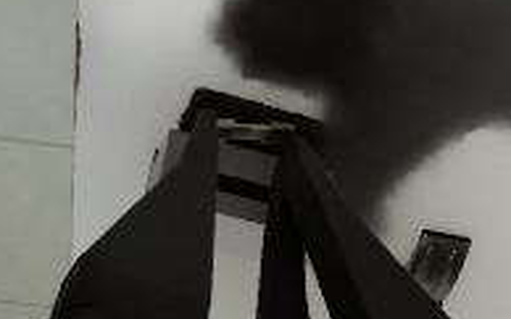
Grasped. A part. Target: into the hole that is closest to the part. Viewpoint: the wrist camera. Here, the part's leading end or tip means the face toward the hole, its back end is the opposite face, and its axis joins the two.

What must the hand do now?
Tilt the part's back end 6° toward the top of the picture, pivoting on its leading end. Twist it 12° clockwise, as seen from its back end. Shift the part 0.4 cm right and 0.4 cm toward the bottom of the picture. Then push it straight in.

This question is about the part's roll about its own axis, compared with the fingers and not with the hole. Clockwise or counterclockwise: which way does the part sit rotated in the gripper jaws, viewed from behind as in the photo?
Counterclockwise

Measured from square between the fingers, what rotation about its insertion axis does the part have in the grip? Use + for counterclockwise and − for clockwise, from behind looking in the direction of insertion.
13°
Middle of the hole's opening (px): (236, 186)
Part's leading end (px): (242, 139)
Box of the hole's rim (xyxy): [196, 168, 275, 204]
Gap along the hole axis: 2.1 cm
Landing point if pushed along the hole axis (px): (221, 170)
